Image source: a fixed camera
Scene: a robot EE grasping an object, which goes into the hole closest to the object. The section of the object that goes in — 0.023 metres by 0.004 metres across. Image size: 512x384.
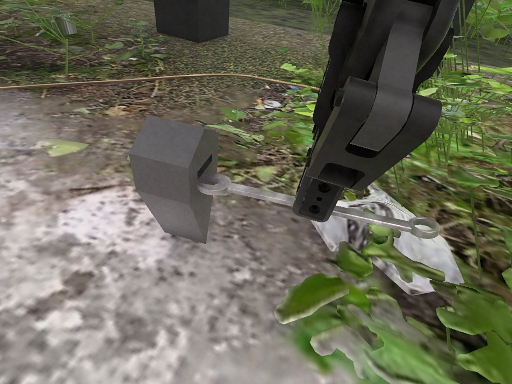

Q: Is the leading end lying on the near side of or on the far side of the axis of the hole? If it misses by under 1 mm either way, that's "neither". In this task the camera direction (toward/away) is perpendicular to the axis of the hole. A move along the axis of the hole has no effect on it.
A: near side
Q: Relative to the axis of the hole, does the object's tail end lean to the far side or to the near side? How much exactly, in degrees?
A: 0.3° to the near side
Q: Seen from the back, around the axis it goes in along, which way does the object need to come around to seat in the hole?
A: Counterclockwise
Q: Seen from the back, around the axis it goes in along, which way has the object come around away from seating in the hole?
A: Clockwise
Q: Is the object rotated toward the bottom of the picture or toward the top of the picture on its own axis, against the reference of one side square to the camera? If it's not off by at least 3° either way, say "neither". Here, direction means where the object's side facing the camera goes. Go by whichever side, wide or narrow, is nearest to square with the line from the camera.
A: down
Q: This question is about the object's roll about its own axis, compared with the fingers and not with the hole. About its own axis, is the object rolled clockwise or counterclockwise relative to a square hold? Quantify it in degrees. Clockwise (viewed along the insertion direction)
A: 9.2° clockwise
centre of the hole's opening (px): [205, 166]
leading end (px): [199, 180]
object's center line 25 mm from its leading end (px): [235, 188]
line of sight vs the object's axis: 70.3°
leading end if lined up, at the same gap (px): [207, 166]
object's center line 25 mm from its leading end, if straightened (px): [235, 189]
